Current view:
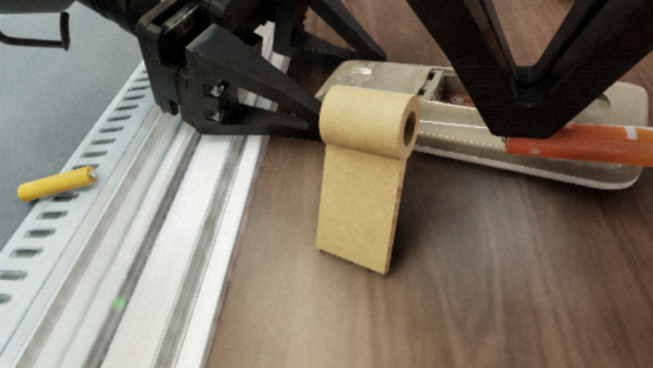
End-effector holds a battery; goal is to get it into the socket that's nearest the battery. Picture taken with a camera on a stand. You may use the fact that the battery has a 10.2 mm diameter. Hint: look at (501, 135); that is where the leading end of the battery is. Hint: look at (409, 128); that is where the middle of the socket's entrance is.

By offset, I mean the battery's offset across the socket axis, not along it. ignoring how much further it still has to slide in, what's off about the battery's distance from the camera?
it's too close

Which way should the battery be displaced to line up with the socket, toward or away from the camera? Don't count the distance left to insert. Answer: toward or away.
away

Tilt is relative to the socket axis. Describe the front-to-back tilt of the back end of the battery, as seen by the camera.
Leaning away from the camera

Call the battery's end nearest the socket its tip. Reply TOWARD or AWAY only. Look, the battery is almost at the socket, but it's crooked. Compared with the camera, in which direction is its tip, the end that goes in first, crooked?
TOWARD
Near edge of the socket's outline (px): (404, 127)
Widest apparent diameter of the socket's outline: 36 px
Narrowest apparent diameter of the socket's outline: 10 px
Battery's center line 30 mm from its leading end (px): (630, 145)
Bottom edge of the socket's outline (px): (406, 146)
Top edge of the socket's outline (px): (413, 110)
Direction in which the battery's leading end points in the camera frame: [-0.91, -0.07, 0.40]
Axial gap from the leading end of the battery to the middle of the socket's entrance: 27 mm
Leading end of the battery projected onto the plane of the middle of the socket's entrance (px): (409, 120)
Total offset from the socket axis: 4 mm
